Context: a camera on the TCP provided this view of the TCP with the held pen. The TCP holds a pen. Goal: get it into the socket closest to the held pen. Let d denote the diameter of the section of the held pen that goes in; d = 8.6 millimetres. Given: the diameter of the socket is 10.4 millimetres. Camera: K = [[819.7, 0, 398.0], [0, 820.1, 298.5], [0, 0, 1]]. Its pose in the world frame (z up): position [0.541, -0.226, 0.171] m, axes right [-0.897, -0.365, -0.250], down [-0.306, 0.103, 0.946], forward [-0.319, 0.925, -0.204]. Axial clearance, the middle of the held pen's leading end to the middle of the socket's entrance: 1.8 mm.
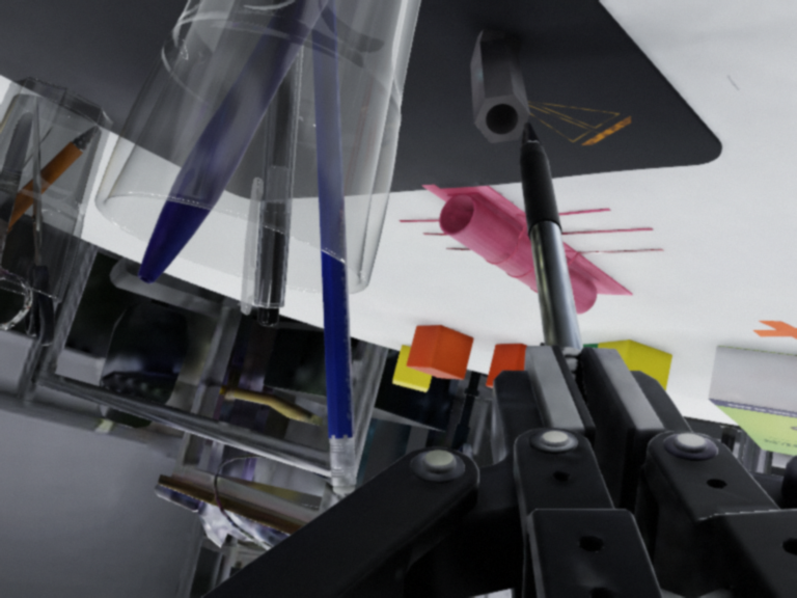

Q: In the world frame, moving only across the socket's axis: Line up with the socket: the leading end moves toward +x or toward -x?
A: +x

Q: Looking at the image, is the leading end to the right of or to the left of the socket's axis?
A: right

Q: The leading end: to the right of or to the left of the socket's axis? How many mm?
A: right, 7.7 mm

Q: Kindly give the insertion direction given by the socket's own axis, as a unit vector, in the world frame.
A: [-0.14, 0.68, -0.72]

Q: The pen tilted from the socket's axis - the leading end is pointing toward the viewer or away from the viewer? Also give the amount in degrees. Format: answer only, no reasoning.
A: toward, 1 deg

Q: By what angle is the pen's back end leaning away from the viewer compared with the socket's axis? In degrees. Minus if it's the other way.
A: 1

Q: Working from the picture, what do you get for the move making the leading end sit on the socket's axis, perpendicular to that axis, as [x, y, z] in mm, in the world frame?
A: [7.8, 2.6, 1.0]

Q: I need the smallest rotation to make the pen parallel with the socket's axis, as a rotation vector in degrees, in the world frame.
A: [1, 0, 0]

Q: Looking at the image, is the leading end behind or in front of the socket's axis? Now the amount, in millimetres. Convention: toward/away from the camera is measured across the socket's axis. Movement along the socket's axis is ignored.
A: behind, 3.0 mm

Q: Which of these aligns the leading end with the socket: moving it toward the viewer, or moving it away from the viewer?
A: toward

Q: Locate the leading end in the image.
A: (527,125)

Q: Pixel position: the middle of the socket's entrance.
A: (501,119)

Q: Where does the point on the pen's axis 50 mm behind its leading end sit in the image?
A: (539,199)

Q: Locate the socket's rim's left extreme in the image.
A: (485,122)

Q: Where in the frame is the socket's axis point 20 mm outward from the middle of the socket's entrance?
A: (505,144)

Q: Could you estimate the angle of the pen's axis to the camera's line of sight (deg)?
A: 24 deg

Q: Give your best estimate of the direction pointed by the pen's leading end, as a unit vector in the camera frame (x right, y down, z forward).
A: [0.06, -0.58, 0.81]

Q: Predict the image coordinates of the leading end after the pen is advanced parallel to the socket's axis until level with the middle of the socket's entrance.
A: (527,123)

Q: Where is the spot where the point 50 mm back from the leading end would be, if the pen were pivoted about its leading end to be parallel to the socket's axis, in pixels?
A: (541,197)
